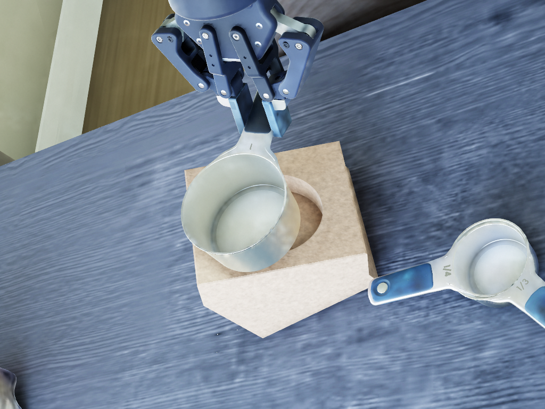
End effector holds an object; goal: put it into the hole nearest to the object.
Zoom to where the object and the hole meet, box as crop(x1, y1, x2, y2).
crop(170, 130, 400, 360)
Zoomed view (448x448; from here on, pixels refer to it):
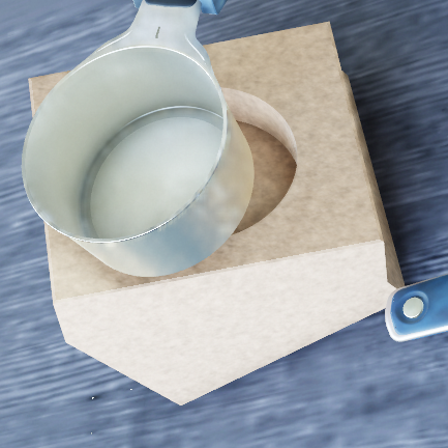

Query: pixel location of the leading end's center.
(165, 190)

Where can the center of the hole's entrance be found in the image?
(200, 161)

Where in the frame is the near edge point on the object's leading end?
(185, 271)

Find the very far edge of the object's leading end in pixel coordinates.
(147, 114)

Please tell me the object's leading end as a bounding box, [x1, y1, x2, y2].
[79, 106, 254, 278]

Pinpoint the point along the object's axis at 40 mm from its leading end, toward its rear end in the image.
(127, 146)

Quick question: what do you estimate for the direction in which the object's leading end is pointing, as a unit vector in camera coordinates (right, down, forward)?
[0.36, 0.45, 0.81]

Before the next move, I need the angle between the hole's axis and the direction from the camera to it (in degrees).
38°

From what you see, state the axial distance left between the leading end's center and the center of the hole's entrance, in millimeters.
25 mm

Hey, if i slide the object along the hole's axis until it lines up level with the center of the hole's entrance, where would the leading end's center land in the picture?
(173, 225)

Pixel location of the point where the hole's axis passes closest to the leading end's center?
(193, 126)

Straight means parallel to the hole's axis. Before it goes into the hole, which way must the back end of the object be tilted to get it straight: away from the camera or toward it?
The back end must be tilted 6° away from the camera.

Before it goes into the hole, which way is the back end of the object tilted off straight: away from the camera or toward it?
The back end is tilted 6° toward the camera.

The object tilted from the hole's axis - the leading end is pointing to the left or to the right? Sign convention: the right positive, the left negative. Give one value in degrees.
16

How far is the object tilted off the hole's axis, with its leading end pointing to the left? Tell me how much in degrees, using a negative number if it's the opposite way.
-16

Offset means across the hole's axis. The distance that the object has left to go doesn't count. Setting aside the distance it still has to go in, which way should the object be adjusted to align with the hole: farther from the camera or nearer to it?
Farther

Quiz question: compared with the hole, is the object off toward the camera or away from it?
Toward it
